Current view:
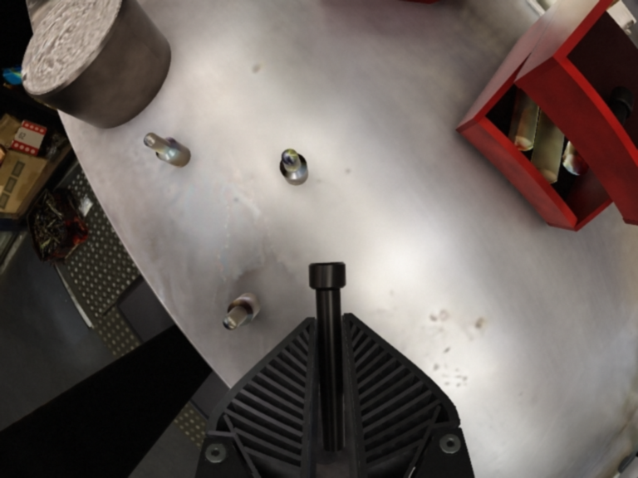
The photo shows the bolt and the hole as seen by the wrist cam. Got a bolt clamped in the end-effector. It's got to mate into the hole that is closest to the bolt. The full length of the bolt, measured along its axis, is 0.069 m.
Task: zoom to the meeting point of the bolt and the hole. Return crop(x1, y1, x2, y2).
crop(280, 368, 390, 478)
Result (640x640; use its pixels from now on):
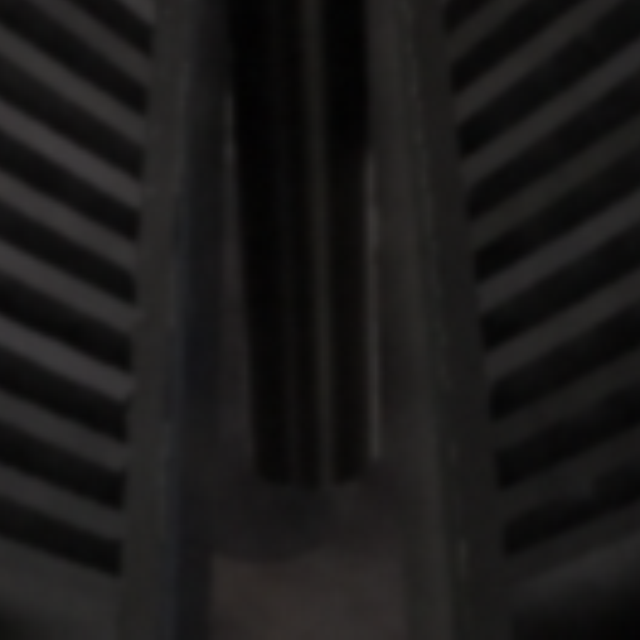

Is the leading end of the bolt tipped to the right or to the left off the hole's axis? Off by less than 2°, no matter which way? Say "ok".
right

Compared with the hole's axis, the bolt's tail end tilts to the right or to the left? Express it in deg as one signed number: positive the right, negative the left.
-5.0

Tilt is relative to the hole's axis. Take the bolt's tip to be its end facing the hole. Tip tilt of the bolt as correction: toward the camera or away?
As correction, the tip should be tilted 25.0° away from the camera.
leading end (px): (312, 459)
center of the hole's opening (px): (259, 479)
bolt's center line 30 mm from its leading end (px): (298, 49)
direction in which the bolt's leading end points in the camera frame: [0.04, 1.00, -0.06]
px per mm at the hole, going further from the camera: 12.4
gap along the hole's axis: 4 mm
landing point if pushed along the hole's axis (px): (310, 484)
